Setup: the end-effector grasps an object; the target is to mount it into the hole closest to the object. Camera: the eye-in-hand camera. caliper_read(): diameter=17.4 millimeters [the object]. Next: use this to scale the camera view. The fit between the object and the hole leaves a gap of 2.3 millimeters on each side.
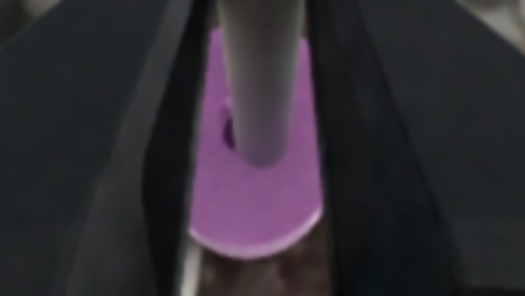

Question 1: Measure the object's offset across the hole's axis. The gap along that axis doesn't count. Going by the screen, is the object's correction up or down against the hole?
The correction is up on the screen.
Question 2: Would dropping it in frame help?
No
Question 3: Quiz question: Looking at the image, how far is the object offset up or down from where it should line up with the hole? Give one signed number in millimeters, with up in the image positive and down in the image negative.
-12.7 mm
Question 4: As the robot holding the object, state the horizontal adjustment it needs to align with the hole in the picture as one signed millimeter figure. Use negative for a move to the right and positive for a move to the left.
+5.4 mm
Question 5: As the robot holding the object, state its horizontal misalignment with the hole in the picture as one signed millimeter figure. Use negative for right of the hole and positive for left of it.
-5.4 mm
